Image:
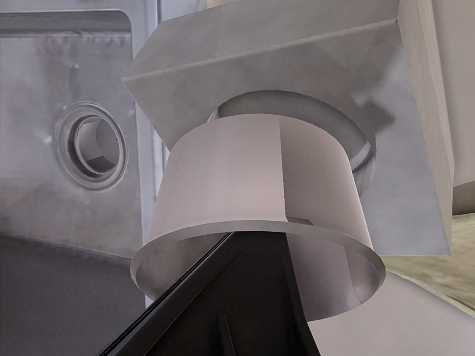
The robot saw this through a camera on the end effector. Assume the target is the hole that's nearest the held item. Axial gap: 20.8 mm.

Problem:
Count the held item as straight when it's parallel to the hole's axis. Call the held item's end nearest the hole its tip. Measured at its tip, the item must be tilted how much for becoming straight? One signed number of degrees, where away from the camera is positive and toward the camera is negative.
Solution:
+4°
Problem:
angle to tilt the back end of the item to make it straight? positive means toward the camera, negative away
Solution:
+4°
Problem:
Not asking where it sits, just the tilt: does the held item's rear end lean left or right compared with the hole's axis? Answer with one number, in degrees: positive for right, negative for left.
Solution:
16
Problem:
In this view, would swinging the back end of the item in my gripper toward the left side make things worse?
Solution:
No
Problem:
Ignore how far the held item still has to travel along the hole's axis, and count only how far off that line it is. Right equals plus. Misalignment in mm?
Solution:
-7.3 mm
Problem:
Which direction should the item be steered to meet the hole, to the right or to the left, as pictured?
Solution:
It should be steered to the right.
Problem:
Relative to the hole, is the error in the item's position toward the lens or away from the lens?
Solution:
Toward the lens
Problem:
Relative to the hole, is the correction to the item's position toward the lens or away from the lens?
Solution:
Away from the lens
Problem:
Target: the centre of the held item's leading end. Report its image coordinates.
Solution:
(257, 173)
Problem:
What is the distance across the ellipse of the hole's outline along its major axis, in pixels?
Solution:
175
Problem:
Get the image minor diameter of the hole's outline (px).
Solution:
118
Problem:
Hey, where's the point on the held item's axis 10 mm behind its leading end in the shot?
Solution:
(257, 201)
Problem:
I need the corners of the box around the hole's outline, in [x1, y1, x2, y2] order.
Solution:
[204, 89, 374, 214]
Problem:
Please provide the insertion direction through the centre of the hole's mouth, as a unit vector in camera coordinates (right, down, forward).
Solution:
[0.29, -0.73, 0.62]
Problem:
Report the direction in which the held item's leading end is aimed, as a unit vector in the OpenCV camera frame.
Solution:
[0.03, -0.83, 0.56]
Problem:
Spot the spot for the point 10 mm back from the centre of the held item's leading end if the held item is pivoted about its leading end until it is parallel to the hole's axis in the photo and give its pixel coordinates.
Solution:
(248, 197)
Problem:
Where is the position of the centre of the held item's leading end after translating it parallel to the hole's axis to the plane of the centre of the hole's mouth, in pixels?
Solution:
(273, 128)
